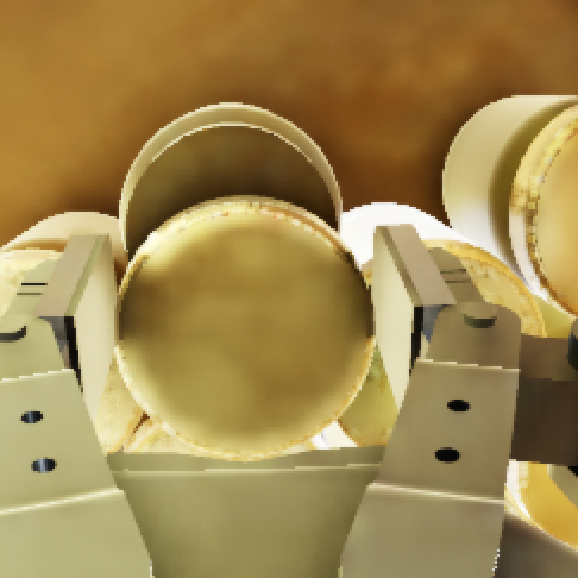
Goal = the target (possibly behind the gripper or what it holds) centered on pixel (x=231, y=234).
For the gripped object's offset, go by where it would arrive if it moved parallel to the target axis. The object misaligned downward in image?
Yes
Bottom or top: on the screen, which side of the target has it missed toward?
bottom
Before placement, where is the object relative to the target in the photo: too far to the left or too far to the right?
It's too far to the right.
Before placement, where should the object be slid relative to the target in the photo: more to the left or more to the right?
It should be slid more to the left.
